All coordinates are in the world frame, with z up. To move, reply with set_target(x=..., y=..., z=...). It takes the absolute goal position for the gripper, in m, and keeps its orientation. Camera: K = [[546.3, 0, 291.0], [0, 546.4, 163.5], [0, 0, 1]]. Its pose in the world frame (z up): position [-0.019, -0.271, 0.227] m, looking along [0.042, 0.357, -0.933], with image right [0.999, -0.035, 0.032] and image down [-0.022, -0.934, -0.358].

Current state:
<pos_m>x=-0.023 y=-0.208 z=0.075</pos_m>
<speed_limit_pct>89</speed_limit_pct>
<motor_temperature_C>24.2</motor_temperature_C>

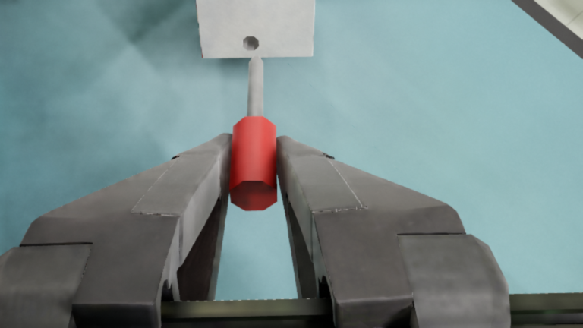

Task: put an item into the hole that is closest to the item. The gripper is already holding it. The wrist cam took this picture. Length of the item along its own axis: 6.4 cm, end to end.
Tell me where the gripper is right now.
x=-0.023 y=-0.208 z=0.075

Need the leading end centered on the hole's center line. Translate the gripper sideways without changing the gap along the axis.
set_target(x=-0.026, y=-0.211, z=0.068)

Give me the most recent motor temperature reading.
24.2 C
